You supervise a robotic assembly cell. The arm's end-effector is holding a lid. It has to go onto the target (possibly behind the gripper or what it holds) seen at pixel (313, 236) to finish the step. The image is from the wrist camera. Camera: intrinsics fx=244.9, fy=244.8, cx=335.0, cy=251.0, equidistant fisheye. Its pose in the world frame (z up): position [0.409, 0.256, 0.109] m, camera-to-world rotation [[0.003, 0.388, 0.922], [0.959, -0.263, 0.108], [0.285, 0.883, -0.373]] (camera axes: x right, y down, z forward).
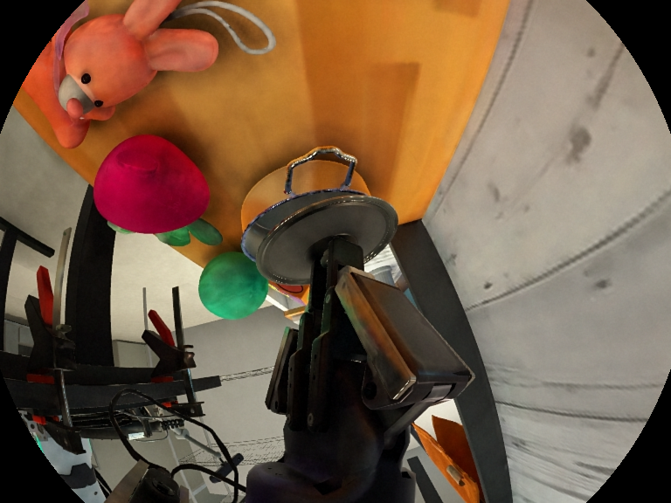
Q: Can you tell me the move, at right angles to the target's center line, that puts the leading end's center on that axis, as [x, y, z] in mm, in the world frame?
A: [2.0, -8.4, 0.0]
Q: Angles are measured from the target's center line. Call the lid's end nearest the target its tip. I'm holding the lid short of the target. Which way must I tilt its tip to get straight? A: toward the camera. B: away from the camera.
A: A
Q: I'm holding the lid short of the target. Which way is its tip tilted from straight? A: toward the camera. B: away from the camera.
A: B
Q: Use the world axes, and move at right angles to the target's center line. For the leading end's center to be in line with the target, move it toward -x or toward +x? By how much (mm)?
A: 2.0 mm +x
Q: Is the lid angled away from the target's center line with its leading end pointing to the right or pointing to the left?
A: Left
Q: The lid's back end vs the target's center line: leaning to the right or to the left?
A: Right
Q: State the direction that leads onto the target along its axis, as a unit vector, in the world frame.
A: [0.00, 0.00, -1.00]
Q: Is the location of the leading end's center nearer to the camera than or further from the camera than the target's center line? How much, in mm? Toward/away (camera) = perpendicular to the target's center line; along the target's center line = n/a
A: 1.4 mm nearer
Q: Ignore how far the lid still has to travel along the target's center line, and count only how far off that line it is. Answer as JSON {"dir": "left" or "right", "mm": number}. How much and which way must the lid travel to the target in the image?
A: {"dir": "left", "mm": 8.5}
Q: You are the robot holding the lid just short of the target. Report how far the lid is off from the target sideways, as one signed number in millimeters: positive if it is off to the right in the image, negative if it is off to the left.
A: +8.5 mm
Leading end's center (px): [329, 246]
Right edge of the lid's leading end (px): [396, 223]
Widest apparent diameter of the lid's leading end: 149 px
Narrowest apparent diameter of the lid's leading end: 76 px
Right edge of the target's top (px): [381, 216]
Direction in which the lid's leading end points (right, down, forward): [-0.33, -0.82, 0.46]
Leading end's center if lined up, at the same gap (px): [317, 251]
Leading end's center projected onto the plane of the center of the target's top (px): [324, 232]
